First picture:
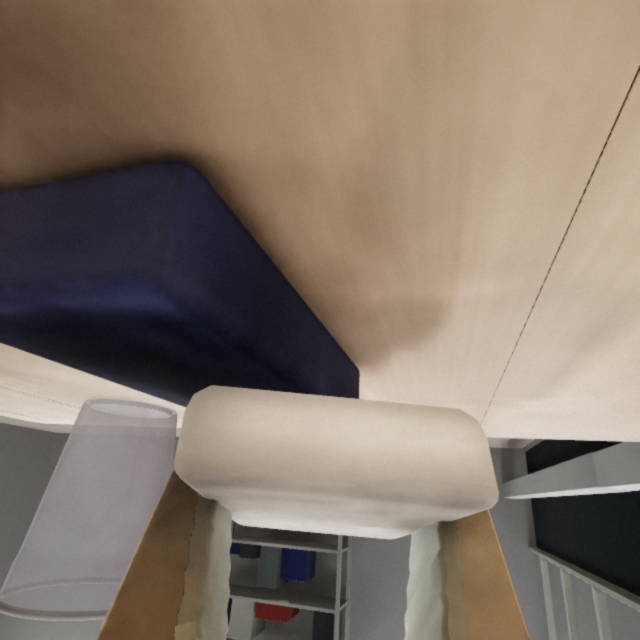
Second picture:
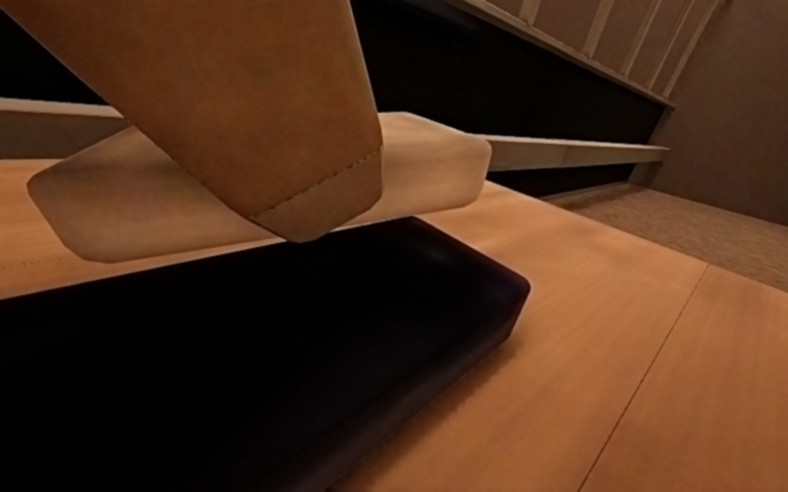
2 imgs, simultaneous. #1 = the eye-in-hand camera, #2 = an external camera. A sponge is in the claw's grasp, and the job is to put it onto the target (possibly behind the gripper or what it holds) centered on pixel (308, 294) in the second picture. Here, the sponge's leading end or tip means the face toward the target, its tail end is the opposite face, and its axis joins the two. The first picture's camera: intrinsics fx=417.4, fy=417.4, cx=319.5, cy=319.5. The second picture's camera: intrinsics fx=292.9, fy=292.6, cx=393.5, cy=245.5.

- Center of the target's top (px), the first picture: (214, 391)
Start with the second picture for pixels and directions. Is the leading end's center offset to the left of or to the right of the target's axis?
Left
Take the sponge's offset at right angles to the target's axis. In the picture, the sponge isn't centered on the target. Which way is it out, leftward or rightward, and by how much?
Leftward, 0.6 mm
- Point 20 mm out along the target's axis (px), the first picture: (203, 459)
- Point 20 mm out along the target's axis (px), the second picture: (310, 221)
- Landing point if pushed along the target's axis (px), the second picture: (307, 231)
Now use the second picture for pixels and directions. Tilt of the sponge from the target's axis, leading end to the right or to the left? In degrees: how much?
Right, 8 deg
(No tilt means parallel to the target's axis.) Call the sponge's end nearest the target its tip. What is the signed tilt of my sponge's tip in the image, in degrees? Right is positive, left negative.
8°
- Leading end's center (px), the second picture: (308, 195)
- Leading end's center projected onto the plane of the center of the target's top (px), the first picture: (327, 401)
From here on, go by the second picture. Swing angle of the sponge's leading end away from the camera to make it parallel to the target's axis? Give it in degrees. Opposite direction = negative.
-2
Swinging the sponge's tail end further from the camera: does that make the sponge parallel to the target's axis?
Yes
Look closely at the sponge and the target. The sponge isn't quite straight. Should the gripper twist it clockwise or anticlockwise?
anticlockwise
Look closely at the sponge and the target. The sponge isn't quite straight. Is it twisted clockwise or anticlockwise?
clockwise
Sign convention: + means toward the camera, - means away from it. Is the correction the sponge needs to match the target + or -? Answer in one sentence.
The correction is +.
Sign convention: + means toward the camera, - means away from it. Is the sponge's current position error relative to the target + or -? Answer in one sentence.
The error is -.
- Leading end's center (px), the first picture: (325, 446)
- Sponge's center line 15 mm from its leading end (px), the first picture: (321, 499)
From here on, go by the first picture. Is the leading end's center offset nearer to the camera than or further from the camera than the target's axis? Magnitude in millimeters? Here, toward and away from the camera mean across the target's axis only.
Further, 0.6 mm
